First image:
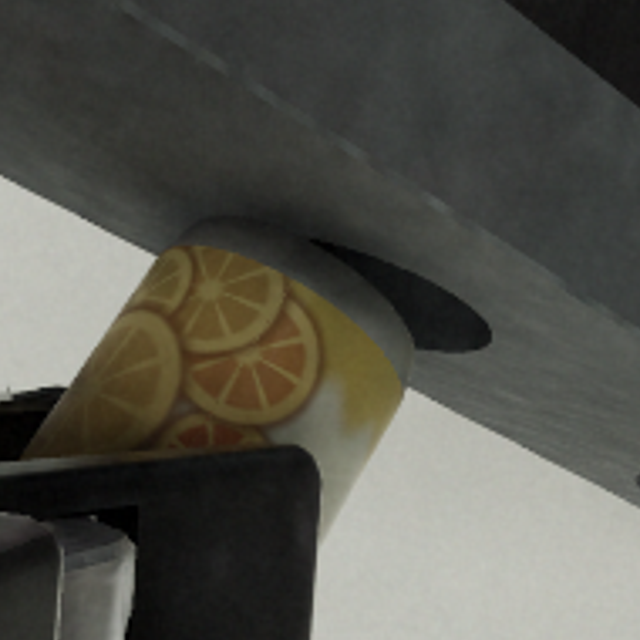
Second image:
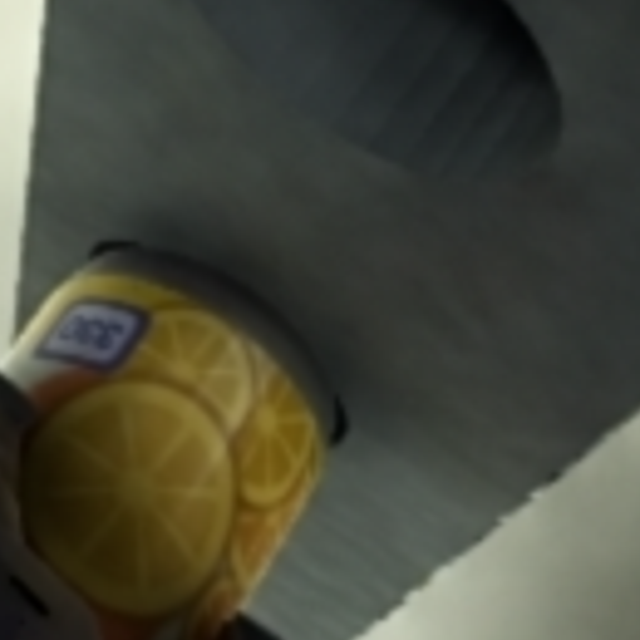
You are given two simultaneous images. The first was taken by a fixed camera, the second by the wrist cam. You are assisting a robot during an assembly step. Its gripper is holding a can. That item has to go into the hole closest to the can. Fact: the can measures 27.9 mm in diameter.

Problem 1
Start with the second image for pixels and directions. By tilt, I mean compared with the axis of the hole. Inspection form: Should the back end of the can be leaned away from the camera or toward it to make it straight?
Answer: The back end should be leaned 14.2° away from the camera.

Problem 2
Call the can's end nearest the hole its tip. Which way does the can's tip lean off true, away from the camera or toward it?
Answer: Away

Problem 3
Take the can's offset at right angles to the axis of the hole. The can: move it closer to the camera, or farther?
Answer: Farther

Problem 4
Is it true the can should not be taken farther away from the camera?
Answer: No

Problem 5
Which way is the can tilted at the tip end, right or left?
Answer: Left

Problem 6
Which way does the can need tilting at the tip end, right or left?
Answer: Right
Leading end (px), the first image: (300, 300)
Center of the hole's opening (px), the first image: (359, 297)
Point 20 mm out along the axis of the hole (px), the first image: (296, 477)
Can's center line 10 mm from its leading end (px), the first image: (251, 380)
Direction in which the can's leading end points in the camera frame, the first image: [0.43, -0.81, 0.41]
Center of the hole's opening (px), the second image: (215, 344)
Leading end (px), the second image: (204, 355)
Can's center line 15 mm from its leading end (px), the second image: (118, 484)
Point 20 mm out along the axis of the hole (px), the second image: (86, 522)
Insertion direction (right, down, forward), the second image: [0.58, -0.69, 0.44]
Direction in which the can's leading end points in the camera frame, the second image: [0.50, -0.57, 0.65]
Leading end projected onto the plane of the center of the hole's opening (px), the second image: (226, 325)
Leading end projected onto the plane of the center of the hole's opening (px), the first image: (311, 269)

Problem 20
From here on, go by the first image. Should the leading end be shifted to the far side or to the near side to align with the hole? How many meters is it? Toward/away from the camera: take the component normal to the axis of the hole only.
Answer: 0.003 m to the far side

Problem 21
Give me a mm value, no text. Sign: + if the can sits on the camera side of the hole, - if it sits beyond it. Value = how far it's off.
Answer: 3
